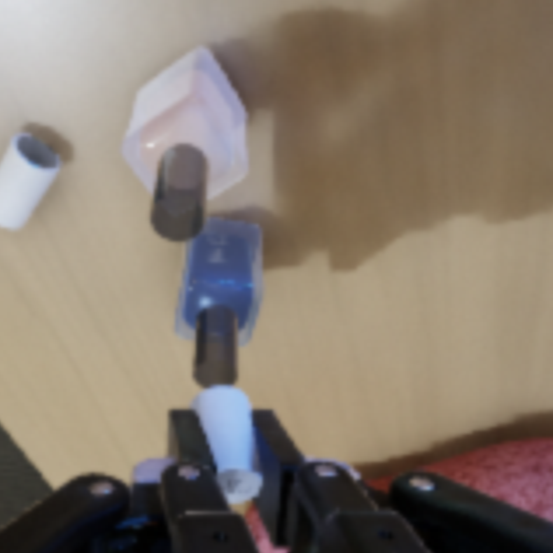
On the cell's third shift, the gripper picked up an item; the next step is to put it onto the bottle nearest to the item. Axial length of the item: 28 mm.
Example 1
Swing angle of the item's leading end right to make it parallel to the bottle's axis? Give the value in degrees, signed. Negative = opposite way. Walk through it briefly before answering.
Leading end at [219, 406]
20 mm back along its center line: [228, 463]
If it were straight, that would be at [218, 463]
The difference has a component of 10.5 px right
At about 3.81 px/mm, that's 10.5 / 3.81 = 2.8 mm
Its back end leans asin(2.8 / 20) = 8° that way, so its leading end points left
Final answer: 8
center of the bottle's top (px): [215, 376]
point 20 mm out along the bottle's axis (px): [213, 429]
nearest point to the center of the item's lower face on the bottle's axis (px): [214, 397]
